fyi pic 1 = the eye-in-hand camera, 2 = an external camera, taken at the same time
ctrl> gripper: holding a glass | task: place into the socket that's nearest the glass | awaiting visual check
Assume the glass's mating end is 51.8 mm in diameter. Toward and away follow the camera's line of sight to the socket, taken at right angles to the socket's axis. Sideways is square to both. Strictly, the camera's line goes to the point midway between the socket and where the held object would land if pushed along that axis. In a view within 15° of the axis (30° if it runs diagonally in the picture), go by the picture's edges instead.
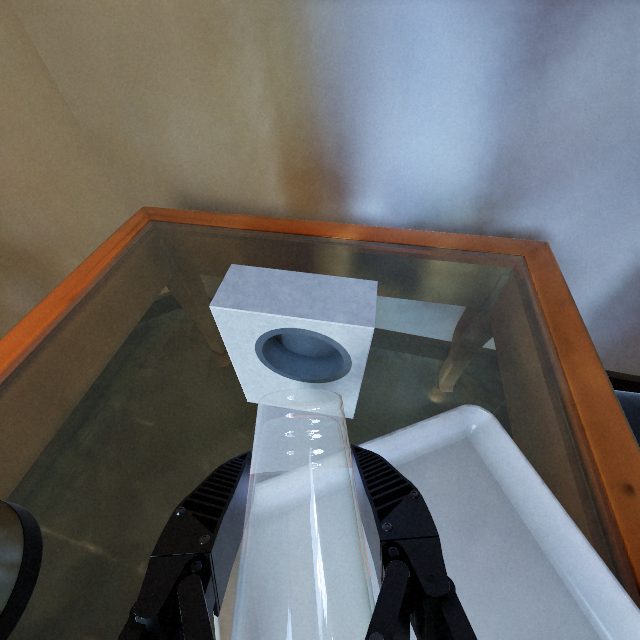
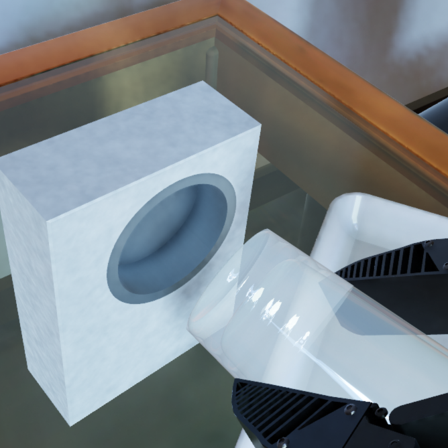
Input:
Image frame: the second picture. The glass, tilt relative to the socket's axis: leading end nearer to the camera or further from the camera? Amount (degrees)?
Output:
17° nearer
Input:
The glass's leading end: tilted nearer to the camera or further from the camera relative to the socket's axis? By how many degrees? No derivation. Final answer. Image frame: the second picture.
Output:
17° nearer
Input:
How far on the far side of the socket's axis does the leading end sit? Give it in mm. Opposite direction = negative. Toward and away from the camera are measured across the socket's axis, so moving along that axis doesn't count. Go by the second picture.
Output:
2.4
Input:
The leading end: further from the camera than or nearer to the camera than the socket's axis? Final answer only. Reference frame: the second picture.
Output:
further
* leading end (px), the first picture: x=300, y=398
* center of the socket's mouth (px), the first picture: x=302, y=358
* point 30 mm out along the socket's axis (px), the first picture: x=292, y=401
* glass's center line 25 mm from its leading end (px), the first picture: x=301, y=443
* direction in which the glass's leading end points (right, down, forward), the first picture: [-0.05, -0.88, 0.46]
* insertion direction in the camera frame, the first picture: [0.16, -0.76, 0.63]
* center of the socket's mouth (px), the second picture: x=175, y=240
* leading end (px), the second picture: x=227, y=278
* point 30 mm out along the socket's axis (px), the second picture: x=224, y=287
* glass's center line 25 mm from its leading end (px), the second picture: x=278, y=319
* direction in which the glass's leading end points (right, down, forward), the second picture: [-0.77, -0.59, 0.23]
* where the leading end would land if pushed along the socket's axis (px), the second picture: x=183, y=236
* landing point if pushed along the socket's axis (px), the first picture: x=309, y=359
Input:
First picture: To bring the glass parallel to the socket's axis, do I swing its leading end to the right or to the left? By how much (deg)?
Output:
14° right
